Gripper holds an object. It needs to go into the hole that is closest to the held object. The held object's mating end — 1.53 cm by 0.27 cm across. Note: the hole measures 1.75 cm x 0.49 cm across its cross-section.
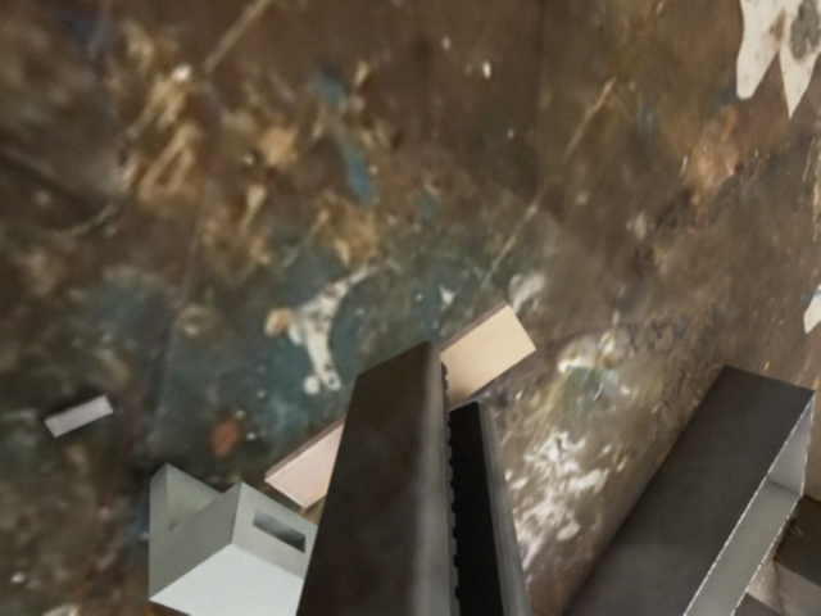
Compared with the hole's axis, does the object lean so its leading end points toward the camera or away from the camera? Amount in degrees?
1° toward
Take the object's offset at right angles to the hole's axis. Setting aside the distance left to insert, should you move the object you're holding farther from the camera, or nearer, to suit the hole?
Nearer
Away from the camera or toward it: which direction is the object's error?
Away from the camera.
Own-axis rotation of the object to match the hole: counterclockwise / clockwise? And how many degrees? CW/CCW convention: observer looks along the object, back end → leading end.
1° counterclockwise
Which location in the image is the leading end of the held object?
[285, 491]
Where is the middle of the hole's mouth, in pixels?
[280, 530]
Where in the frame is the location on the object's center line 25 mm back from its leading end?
[360, 438]
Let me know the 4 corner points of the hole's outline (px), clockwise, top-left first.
[255, 507], [305, 535], [304, 553], [252, 525]
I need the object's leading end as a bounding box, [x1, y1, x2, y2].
[263, 472, 305, 508]
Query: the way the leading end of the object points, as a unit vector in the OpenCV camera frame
[-0.80, 0.59, 0.14]
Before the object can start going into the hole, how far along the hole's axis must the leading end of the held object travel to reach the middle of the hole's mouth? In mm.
4 mm
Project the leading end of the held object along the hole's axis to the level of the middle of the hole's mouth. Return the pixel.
[275, 498]
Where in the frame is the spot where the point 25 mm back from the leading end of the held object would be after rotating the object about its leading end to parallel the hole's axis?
[360, 439]
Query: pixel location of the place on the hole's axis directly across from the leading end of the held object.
[291, 523]
